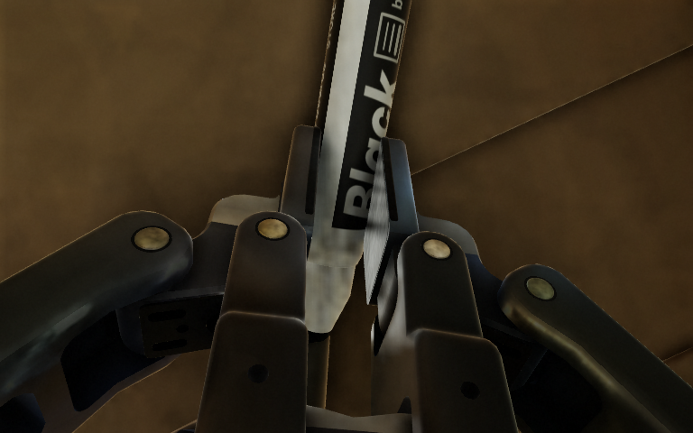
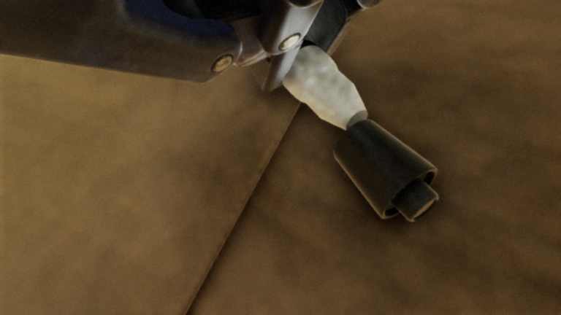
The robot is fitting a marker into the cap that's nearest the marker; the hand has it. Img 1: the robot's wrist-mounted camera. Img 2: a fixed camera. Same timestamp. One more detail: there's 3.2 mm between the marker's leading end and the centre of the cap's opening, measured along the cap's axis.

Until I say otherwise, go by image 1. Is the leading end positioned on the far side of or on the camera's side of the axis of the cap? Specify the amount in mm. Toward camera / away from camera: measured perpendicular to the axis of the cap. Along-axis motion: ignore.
Camera's side, 3 mm
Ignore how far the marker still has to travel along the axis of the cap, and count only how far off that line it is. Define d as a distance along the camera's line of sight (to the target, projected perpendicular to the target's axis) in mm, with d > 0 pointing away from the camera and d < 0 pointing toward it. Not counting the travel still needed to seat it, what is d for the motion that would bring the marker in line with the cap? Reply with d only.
3
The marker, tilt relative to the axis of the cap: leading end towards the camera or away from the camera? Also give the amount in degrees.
Away, 0.7 degrees
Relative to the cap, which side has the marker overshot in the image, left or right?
Right
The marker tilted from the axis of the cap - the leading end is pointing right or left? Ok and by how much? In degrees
Left, 0.9 degrees
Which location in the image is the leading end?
(316, 326)
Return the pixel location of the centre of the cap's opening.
(301, 331)
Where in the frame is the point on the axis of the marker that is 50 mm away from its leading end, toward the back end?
(349, 136)
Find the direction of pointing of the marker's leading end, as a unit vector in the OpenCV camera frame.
[-0.17, 0.97, 0.17]
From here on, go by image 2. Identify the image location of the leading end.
(357, 121)
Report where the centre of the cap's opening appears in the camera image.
(354, 140)
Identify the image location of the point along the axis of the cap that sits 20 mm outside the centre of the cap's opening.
(314, 101)
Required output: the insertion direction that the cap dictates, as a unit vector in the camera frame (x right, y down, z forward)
[0.53, 0.66, -0.53]
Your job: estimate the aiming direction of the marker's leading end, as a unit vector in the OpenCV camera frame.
[0.52, 0.67, -0.53]
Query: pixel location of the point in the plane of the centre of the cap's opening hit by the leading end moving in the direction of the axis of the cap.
(364, 127)
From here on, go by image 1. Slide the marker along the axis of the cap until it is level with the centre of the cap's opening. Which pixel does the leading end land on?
(315, 337)
